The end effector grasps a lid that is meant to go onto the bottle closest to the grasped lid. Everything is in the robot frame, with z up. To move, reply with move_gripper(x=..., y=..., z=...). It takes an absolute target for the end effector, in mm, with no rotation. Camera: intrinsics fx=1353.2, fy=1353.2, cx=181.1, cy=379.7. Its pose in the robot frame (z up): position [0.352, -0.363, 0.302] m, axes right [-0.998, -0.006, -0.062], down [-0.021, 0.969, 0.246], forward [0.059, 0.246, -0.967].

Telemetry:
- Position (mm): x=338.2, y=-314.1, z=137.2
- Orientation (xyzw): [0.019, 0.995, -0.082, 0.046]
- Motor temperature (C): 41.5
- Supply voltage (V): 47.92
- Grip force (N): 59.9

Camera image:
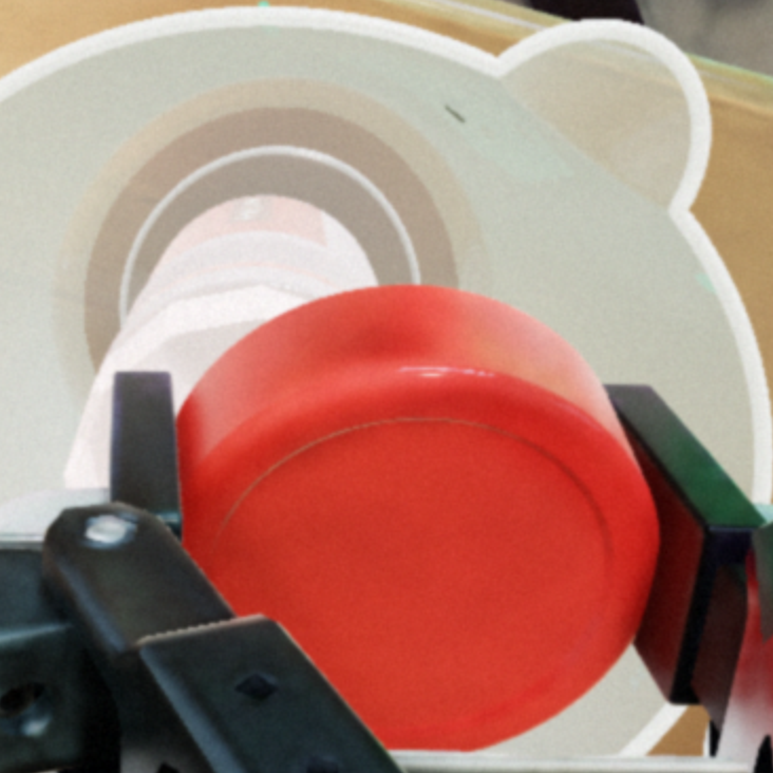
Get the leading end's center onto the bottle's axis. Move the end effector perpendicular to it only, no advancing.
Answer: move_gripper(x=355.2, y=-308.7, z=137.2)
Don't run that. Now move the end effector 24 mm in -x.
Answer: move_gripper(x=314.2, y=-314.1, z=137.2)
